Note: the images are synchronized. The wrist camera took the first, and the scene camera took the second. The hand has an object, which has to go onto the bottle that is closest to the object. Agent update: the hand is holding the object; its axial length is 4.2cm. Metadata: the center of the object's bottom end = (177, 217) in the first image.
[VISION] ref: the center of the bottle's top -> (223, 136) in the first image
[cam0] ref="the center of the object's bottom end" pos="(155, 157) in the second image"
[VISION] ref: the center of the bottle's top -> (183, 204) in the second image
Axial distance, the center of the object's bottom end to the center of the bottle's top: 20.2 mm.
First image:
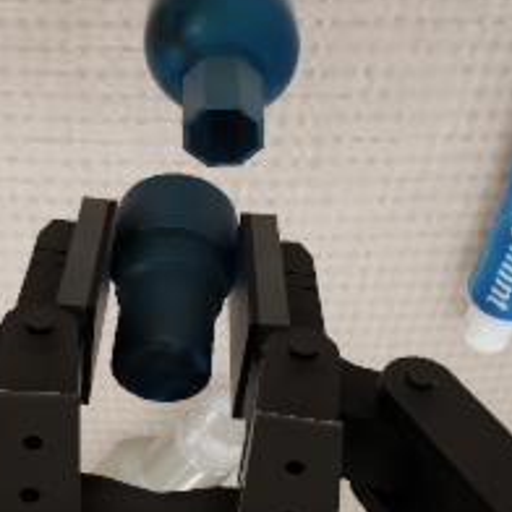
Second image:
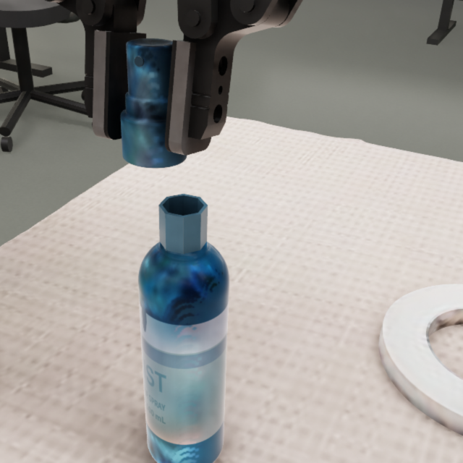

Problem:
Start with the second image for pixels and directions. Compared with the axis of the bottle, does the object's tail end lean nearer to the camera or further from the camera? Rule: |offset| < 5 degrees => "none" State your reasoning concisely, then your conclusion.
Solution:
Leading end at (155, 157)
30 mm back along its center line: (153, 76)
If it were straight, that would be at (152, 78)
The difference has a component of 1.5 px further from the camera
At about 0.86 px/mm, that's 1.5 / 0.86 = 1.7 mm
Its tail end leans asin(1.7 / 30) = 3° that way, so its leading end points nearer to the camera
So: none
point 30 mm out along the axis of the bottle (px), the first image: (225, 236)
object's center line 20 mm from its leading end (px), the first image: (173, 287)
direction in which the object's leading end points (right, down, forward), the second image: [-0.04, 0.89, 0.46]
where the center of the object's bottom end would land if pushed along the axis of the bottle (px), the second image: (156, 205)
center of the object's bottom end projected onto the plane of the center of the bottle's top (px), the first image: (180, 152)

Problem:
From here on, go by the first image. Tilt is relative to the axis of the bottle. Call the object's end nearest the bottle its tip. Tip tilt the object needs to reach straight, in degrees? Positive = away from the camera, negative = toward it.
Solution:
-3°

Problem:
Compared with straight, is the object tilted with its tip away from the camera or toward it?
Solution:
It's tilted with its tip away from the camera.
